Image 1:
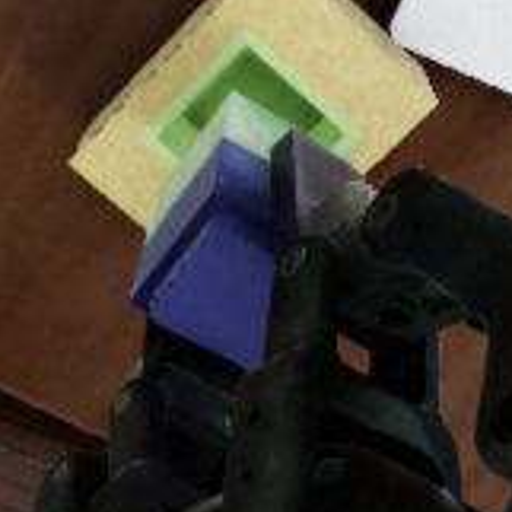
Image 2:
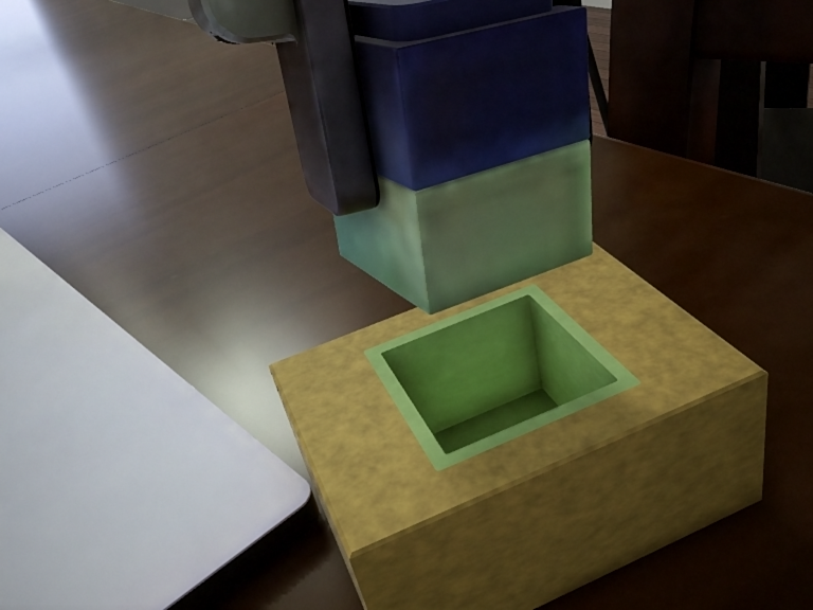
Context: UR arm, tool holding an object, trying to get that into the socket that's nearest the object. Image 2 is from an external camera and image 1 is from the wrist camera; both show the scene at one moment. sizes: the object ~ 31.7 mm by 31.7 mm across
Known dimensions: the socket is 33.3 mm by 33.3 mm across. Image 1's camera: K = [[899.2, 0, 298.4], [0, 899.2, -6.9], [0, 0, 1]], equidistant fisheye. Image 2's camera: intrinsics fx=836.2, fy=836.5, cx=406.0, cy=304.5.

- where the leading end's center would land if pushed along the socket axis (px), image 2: [481, 363]
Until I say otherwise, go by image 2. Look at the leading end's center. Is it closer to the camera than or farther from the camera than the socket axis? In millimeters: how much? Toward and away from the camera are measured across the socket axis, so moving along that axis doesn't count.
1.3 mm farther
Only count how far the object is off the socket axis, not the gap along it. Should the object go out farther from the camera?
No
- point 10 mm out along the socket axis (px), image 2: [483, 322]
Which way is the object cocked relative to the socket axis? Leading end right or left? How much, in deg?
5° left
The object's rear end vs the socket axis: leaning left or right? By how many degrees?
5° right
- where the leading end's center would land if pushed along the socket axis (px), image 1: [259, 138]
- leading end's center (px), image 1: [254, 177]
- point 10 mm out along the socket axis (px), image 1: [248, 152]
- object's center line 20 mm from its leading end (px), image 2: [449, 142]
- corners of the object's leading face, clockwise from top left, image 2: [339, 255], [484, 208], [593, 255], [429, 316]
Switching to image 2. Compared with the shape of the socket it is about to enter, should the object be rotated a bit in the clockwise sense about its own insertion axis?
Yes
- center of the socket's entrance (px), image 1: [250, 136]
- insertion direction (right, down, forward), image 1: [0.00, -0.21, 0.98]
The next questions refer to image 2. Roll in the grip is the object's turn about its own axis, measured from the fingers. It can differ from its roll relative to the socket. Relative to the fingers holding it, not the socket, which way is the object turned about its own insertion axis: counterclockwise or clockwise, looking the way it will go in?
Counterclockwise
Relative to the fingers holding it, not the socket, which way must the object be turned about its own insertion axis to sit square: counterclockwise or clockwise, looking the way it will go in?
Clockwise
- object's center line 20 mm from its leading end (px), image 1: [249, 230]
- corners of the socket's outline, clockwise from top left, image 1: [246, 44], [346, 134], [254, 222], [155, 138]
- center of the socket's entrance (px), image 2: [491, 365]
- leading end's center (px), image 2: [460, 255]
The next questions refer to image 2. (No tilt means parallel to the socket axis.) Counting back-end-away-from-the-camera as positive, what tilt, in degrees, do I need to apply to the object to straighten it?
-7 degrees
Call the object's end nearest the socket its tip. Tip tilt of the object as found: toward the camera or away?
As found, the tip is tilted 7° toward the camera.
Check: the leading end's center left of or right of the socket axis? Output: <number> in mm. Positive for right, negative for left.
-1.8
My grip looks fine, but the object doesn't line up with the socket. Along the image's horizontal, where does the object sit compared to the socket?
To the left of it.
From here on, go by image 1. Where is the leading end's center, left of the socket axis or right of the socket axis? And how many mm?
2.2 mm right
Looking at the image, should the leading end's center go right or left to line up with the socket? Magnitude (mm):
2.2 mm left
